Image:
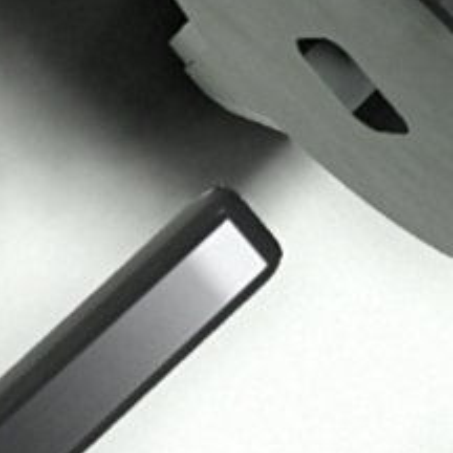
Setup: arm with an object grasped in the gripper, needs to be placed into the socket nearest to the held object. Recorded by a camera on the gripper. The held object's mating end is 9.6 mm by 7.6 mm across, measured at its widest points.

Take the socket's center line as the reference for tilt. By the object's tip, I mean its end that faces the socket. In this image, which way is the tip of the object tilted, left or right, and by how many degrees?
Right, 3 degrees
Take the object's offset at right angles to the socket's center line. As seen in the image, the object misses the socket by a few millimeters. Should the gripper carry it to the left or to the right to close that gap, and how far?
To the left, 2.1 mm
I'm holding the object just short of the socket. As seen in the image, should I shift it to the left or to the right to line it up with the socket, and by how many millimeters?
To the left, 2.1 mm
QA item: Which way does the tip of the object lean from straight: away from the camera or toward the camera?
The tip leans 4° toward the camera.
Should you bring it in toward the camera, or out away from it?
Out away from it
